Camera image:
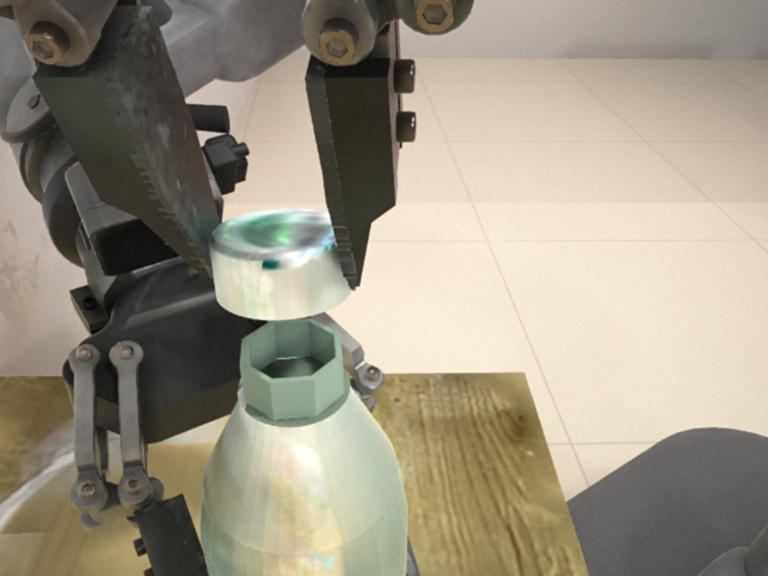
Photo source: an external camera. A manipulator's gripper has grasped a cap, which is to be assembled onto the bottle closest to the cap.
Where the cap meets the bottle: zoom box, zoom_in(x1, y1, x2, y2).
zoom_in(150, 190, 430, 470)
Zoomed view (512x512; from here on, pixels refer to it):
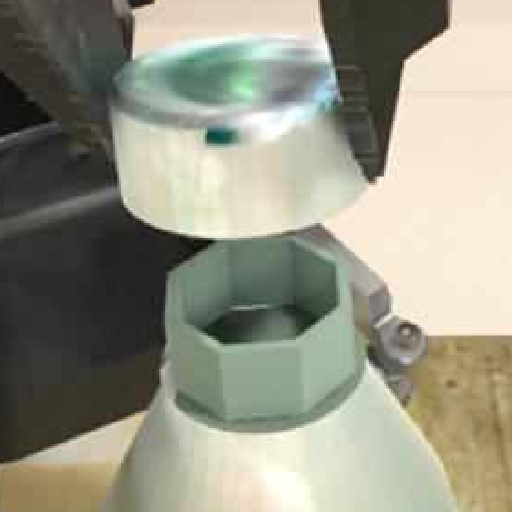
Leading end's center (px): [247, 183]
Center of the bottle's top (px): [258, 289]
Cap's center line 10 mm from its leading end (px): [241, 107]
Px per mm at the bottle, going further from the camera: 4.9
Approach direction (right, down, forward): [-0.01, 0.83, 0.55]
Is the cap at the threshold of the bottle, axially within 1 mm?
No
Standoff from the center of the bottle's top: 16.0 mm
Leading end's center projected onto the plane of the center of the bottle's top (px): [255, 286]
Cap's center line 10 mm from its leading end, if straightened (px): [241, 112]
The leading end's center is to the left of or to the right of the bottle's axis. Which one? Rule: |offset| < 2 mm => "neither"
neither
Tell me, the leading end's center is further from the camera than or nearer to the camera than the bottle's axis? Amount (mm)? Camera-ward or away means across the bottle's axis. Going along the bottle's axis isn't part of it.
Further, 0.6 mm
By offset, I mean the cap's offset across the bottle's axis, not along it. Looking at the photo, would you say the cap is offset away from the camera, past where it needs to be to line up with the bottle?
Yes
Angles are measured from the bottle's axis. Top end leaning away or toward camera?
away
